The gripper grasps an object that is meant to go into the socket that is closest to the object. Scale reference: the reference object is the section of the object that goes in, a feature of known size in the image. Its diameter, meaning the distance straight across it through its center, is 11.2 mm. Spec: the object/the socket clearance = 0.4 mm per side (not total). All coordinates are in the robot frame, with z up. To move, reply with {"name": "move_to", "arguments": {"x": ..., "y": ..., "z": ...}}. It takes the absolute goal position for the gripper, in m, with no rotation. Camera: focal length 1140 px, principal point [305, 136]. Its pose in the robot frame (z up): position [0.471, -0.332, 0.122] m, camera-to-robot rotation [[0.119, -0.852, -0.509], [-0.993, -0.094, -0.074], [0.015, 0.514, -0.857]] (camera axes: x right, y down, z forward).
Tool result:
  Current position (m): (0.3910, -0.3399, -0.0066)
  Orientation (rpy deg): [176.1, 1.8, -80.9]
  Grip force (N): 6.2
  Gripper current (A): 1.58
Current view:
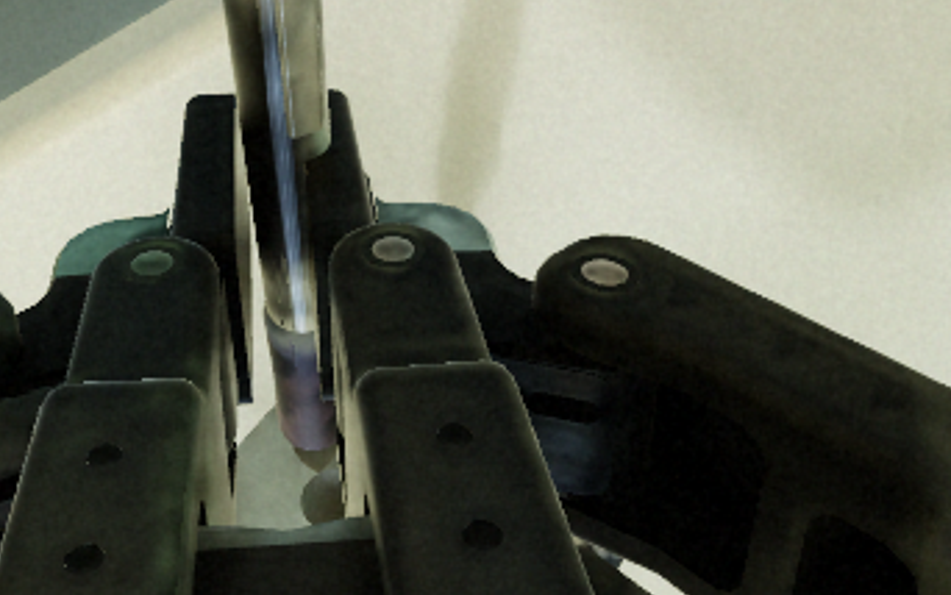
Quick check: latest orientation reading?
[176.1, 1.8, -80.9]

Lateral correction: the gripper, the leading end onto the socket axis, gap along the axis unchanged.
{"name": "move_to", "arguments": {"x": 0.3917, "y": -0.3406, "z": -0.0082}}
